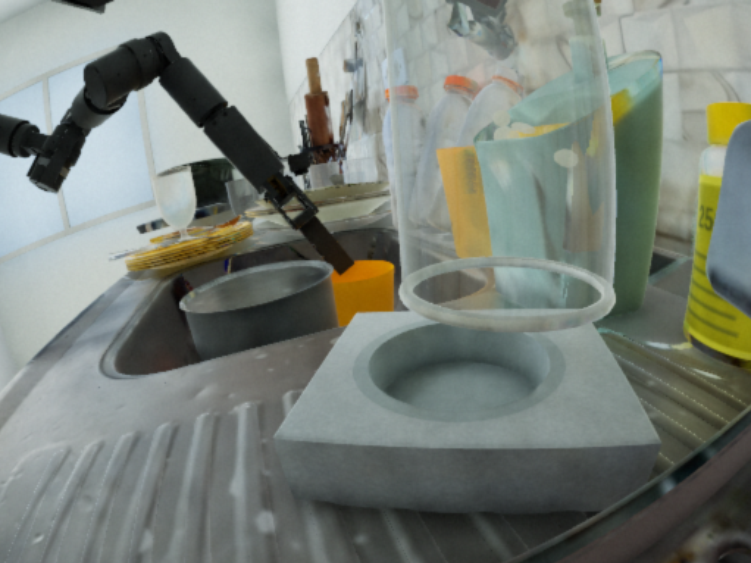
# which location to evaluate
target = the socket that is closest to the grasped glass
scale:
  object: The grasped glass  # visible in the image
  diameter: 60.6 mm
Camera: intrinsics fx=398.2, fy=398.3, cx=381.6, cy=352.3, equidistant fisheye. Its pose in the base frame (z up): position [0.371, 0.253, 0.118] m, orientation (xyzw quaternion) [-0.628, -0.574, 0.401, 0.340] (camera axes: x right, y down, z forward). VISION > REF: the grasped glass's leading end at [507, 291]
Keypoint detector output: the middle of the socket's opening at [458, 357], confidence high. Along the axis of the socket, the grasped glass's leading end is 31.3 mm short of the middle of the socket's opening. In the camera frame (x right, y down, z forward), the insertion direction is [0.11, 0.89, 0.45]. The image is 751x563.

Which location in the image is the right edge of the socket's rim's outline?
[549, 357]

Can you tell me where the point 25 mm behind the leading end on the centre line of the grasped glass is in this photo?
[506, 202]

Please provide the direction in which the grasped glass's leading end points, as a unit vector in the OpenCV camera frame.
[0.10, 0.90, 0.43]

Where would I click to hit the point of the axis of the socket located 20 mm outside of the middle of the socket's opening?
[456, 305]

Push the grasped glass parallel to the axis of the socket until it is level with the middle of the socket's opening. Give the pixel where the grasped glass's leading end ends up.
[504, 387]

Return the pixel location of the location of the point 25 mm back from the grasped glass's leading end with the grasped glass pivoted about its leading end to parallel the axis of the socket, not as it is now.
[505, 202]

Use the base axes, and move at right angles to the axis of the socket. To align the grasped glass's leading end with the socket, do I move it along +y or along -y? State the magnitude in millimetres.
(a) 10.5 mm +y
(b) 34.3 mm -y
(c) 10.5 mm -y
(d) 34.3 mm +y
c

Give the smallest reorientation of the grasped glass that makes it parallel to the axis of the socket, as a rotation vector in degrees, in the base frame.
[1, 1, 0]

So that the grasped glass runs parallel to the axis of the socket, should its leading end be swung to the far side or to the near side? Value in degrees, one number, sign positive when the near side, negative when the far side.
-1

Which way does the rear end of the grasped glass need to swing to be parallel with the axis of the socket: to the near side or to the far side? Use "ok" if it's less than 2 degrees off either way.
ok

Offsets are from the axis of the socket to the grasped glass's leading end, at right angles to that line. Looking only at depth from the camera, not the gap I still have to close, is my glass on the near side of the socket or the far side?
It's on the near side.

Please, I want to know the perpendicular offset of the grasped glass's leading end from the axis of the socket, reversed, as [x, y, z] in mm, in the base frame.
[-23.1, -10.5, 0.0]

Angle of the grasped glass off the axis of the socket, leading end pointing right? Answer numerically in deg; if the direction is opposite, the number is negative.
-1
